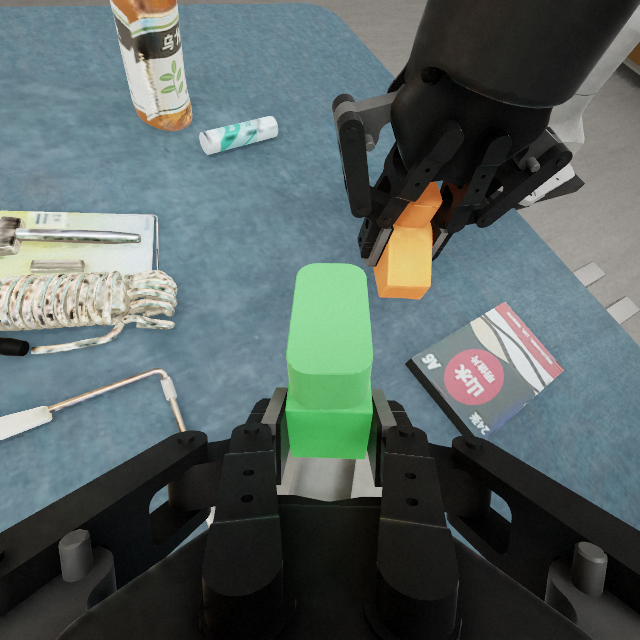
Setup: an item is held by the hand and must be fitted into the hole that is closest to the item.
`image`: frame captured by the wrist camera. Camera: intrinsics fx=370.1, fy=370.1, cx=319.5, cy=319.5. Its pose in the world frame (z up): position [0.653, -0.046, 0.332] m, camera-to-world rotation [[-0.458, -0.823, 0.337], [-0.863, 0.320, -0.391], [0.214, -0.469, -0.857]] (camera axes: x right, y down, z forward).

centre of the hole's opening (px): (328, 454)
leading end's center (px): (329, 396)
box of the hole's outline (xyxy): [286, 406, 362, 514]
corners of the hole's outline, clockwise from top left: (311, 406), (362, 415), (349, 514), (286, 501)
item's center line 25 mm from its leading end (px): (330, 362)
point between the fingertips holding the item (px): (328, 416)
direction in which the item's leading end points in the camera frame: [0.00, 0.72, 0.69]
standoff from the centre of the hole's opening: 72 mm
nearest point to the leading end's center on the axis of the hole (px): (329, 375)
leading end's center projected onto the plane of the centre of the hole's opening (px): (328, 473)
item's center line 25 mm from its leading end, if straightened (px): (330, 358)
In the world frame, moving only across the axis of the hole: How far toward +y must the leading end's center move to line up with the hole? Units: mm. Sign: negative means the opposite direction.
-7
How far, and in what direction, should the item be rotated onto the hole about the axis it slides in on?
9.2 degrees clockwise
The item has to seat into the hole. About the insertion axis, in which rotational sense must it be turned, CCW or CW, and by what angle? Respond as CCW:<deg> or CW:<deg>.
CW:9.2
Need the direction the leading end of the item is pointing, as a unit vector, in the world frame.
[-0.36, -0.04, -0.93]
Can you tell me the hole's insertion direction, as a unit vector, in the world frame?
[-0.43, 0.00, -0.90]
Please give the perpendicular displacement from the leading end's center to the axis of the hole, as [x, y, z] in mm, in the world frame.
[10.1, -6.6, -4.8]
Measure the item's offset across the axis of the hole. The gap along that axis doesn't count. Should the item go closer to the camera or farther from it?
Farther
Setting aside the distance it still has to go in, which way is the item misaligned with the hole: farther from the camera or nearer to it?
Nearer
